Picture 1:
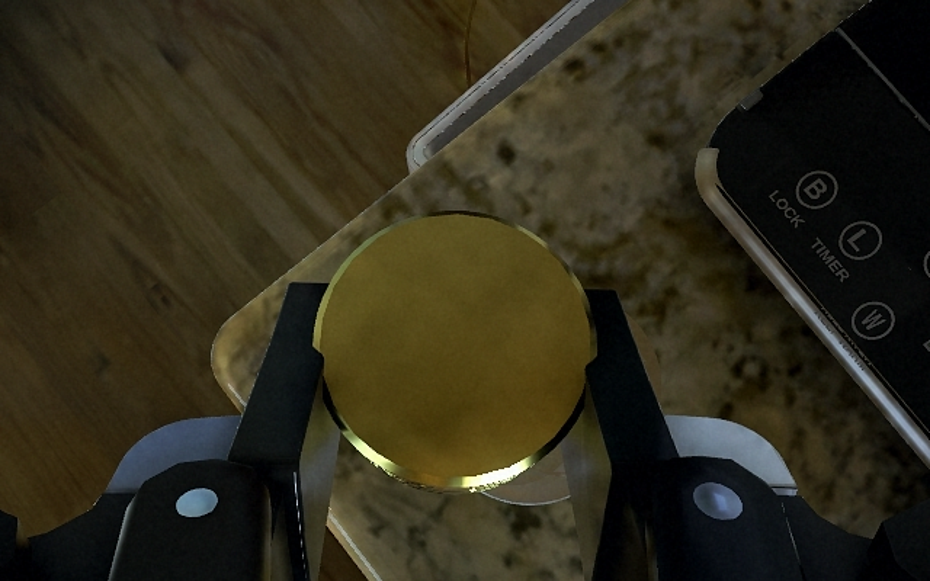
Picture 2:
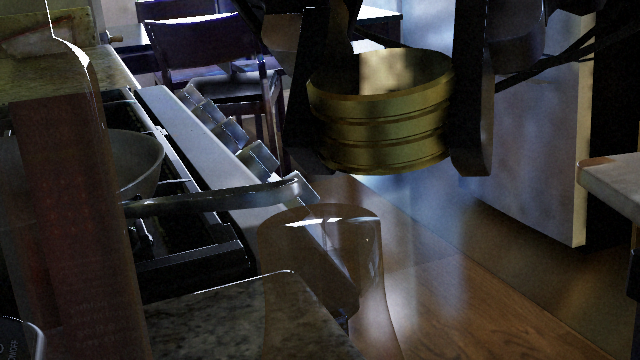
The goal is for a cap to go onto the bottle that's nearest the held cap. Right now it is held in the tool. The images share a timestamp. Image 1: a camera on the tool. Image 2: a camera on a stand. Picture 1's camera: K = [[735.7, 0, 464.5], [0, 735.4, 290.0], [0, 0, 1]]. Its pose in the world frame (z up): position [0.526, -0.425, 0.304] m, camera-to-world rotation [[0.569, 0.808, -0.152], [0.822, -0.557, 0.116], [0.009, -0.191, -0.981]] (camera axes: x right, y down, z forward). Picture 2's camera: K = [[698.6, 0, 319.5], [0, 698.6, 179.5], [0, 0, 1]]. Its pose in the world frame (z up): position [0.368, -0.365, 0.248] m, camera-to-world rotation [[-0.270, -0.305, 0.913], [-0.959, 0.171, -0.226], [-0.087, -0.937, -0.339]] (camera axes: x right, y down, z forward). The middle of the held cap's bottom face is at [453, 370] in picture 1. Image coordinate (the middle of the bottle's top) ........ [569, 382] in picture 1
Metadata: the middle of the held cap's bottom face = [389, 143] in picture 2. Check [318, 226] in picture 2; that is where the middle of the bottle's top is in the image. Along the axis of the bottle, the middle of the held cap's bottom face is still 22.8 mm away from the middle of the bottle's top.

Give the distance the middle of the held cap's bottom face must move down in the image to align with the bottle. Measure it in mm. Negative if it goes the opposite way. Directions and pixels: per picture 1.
0.1

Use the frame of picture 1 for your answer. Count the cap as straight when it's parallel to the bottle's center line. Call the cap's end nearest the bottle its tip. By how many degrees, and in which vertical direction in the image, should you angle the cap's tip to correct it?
7° up

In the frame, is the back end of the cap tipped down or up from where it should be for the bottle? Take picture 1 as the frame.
up

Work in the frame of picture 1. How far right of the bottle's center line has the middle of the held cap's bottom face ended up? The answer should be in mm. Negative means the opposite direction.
-20.0

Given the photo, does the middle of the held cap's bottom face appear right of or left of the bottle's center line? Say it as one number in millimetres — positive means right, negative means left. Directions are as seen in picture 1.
-20.0

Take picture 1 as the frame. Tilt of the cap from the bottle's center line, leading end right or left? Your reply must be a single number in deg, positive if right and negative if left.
-1
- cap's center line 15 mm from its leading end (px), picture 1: [455, 345]
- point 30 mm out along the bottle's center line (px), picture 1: [602, 366]
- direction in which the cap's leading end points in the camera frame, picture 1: [-0.03, 0.31, 0.95]
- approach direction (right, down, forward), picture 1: [-0.01, 0.19, 0.98]
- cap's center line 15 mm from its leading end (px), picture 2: [382, 84]
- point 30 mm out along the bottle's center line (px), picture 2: [307, 114]
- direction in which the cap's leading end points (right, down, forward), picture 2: [0.15, 0.89, 0.44]
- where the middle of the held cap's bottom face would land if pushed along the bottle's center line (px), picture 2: [393, 231]
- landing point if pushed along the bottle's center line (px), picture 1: [454, 381]

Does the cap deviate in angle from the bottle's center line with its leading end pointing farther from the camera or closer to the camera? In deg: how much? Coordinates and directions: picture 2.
farther, 6 deg

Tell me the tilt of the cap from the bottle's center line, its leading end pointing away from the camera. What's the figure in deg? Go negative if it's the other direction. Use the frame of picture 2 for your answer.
6
